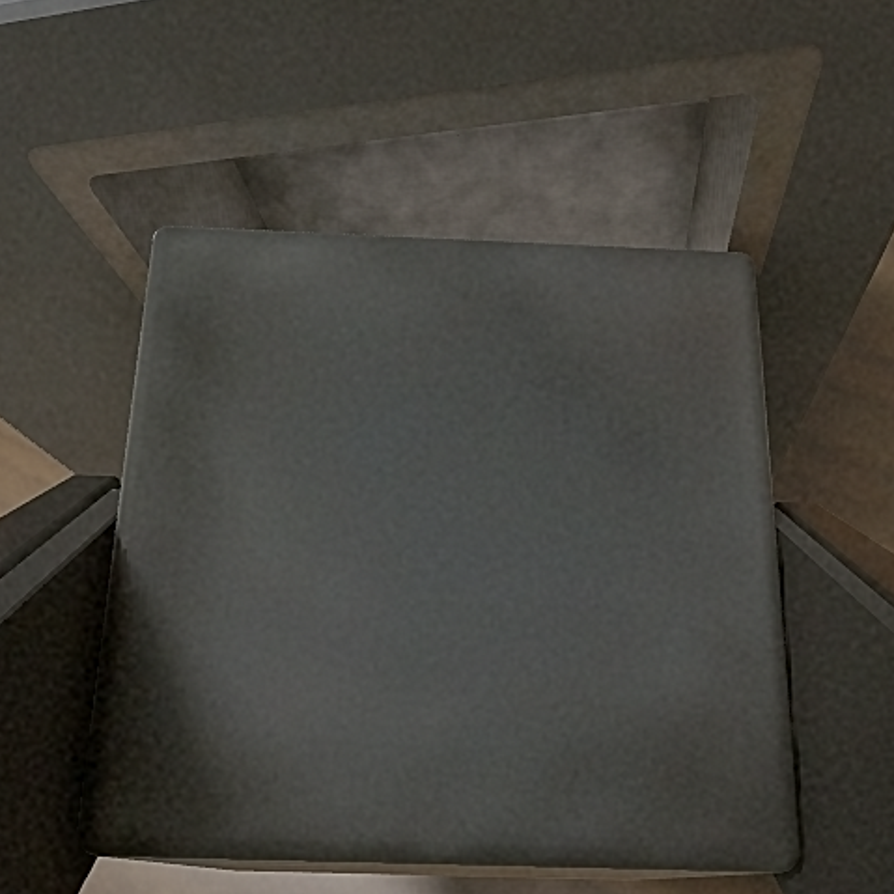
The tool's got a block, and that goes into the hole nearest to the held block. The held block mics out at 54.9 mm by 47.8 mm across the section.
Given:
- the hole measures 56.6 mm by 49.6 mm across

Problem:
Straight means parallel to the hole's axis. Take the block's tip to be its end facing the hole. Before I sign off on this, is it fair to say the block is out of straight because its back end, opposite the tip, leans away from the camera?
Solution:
No
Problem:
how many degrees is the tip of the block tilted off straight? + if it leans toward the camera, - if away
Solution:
-3°
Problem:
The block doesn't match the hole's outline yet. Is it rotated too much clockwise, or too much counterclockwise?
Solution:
It's rotated too much clockwise.
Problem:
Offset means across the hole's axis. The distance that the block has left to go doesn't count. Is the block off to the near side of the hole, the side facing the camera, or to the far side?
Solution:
far
